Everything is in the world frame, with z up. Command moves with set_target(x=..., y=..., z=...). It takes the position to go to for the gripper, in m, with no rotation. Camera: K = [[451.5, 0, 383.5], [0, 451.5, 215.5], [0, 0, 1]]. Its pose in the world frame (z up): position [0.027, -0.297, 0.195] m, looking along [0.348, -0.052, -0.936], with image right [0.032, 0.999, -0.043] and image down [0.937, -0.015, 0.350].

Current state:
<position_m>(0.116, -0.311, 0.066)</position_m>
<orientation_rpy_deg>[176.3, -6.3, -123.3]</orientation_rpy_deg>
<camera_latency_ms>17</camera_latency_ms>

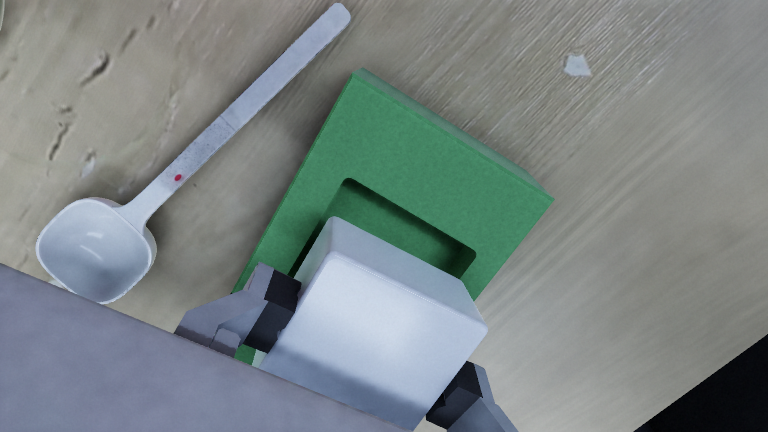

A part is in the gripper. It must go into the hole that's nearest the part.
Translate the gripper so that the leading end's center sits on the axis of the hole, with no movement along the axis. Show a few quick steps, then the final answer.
Now at (0.116, -0.311, 0.066)
Move by (-0.008, 0.004, 0.000)
x: 0.116 - 0.008 = 0.108
y: -0.311 + 0.004 = -0.307
z: 0.066 + 0.000 = 0.066
Answer: set_target(x=0.108, y=-0.307, z=0.066)
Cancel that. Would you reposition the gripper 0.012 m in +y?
set_target(x=0.116, y=-0.299, z=0.066)
